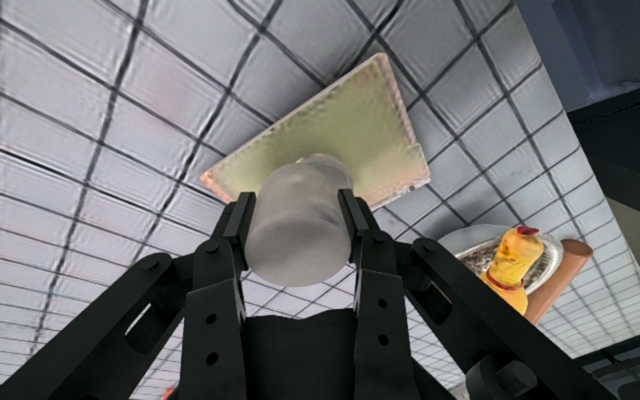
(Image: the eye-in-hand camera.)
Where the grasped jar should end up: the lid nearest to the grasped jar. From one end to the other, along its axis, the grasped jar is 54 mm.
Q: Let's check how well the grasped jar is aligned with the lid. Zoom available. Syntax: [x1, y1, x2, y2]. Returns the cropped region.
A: [190, 120, 370, 300]
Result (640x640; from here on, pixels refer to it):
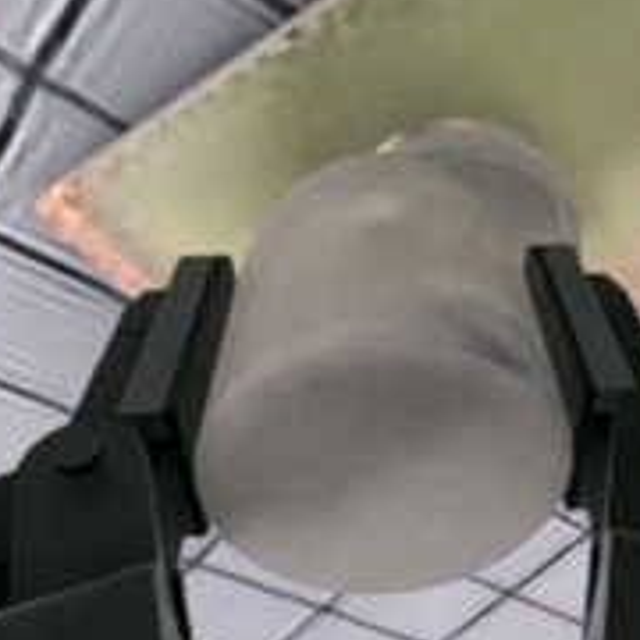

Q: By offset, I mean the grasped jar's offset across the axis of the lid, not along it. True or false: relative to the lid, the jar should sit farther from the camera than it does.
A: True

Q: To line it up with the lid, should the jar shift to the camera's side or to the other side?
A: the other side

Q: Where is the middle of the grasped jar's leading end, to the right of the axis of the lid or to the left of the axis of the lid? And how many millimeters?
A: 14.7 mm left

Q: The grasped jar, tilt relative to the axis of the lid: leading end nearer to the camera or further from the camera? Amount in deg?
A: 0°

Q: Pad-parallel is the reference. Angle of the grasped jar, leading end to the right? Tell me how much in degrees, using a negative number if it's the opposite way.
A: 0
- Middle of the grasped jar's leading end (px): (382, 257)
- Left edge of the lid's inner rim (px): (349, 273)
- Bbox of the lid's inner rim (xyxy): [349, 157, 571, 346]
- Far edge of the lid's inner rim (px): (469, 346)
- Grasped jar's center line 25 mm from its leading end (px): (384, 343)
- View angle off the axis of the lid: 33°
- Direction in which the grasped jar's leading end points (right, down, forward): [-0.10, -0.56, 0.82]
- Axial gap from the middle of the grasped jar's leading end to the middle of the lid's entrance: 2.3 mm
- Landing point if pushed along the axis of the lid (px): (381, 251)
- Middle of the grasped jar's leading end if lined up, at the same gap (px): (463, 266)
